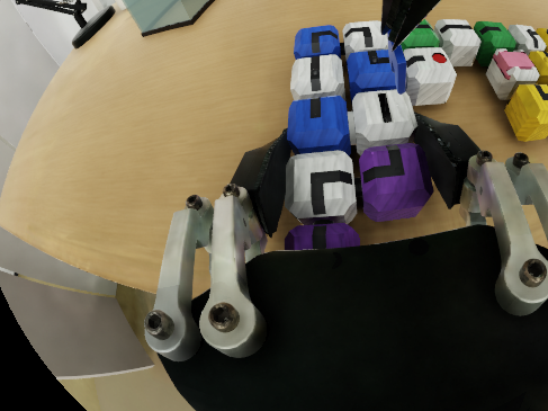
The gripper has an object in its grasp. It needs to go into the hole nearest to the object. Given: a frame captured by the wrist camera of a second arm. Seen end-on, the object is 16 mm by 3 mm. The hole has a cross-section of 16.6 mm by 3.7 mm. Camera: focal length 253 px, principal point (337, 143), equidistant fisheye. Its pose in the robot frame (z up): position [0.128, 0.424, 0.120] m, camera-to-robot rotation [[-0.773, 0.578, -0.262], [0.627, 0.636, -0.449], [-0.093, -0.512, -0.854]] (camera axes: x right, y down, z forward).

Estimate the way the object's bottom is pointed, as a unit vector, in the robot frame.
[-0.22, -0.08, -0.97]
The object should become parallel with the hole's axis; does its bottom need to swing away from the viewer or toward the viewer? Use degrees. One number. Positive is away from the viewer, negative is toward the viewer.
-13
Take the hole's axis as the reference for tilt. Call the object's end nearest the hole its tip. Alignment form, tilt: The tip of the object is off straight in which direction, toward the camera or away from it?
The tip is off straight by 13° away from the camera.
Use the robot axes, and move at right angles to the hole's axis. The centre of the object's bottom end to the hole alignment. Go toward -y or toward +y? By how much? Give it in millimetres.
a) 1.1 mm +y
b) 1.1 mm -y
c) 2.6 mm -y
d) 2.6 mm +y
c
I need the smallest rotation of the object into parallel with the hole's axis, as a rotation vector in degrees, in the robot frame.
[5, -13, 0]
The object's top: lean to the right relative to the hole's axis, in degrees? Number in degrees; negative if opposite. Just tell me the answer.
-4
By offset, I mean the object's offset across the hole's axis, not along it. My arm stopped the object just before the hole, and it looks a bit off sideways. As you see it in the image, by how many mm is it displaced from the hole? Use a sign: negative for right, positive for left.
-4.1 mm
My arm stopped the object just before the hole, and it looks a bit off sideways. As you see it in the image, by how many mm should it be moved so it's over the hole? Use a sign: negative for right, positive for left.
+4.1 mm
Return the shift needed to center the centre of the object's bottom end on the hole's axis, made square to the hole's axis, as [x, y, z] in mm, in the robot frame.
[3.3, -2.6, 0.0]
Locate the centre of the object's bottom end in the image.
(397, 79)
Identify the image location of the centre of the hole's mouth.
(384, 106)
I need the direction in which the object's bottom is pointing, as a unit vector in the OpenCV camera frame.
[0.21, 0.31, 0.93]
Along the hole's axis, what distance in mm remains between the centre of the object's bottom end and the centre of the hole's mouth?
17.0 mm
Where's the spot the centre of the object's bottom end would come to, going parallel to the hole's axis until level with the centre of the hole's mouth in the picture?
(393, 105)
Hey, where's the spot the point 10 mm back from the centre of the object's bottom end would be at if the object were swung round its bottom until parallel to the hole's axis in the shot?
(399, 61)
